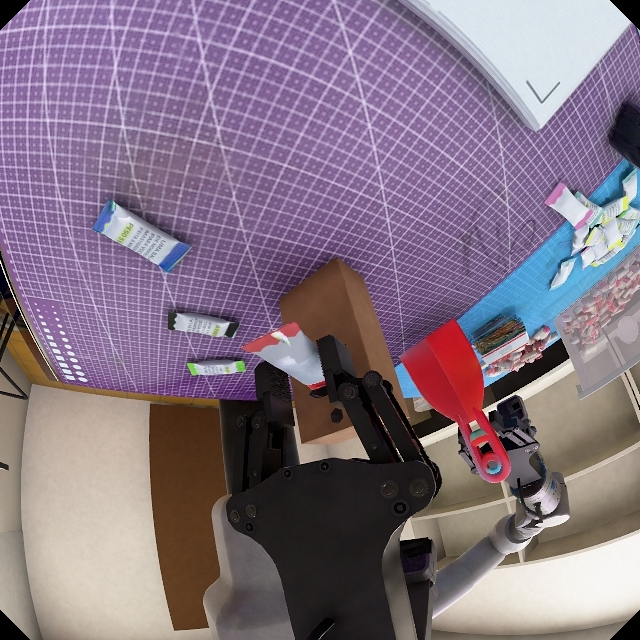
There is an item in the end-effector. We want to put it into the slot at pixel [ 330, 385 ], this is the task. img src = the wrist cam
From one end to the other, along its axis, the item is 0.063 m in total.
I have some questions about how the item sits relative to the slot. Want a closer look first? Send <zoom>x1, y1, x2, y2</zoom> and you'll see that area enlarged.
<zoom>170, 260, 440, 530</zoom>
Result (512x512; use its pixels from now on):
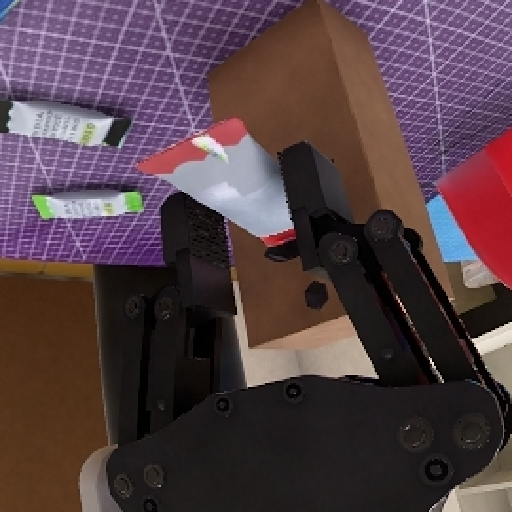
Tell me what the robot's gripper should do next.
Tilt the item's tail end 10° down in the image and 8° away from the camera, pivoting on its leading end. Move the item 2.2 mm down in the image and 7.3 mm away from the camera. Then slide it straight in.
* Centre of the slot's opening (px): (304, 238)
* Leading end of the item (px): (308, 232)
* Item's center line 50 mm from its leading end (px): (214, 165)
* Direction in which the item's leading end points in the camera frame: [0.47, 0.47, 0.75]
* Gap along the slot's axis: 7.5 mm
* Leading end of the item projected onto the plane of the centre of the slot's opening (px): (323, 236)
